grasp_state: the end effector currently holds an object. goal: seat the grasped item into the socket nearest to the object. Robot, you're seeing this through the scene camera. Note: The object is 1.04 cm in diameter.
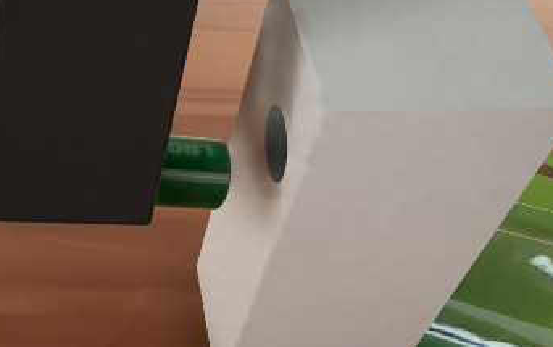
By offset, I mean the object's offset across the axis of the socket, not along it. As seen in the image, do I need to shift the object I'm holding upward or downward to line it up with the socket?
upward

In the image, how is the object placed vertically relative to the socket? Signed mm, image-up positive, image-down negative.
-4.3 mm

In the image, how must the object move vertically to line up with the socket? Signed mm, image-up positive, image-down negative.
+4.3 mm

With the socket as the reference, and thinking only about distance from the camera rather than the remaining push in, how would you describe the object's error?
Further from the camera than the target

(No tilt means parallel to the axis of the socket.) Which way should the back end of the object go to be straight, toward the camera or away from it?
Away from the camera, by 8.3°.

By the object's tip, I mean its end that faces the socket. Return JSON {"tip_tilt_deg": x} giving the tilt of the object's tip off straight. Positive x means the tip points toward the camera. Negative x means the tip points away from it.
{"tip_tilt_deg": -8.3}

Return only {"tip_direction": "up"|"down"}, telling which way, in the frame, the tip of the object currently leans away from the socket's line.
{"tip_direction": "down"}

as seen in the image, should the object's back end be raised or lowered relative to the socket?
it should be lowered.

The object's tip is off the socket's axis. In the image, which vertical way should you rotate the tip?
Up
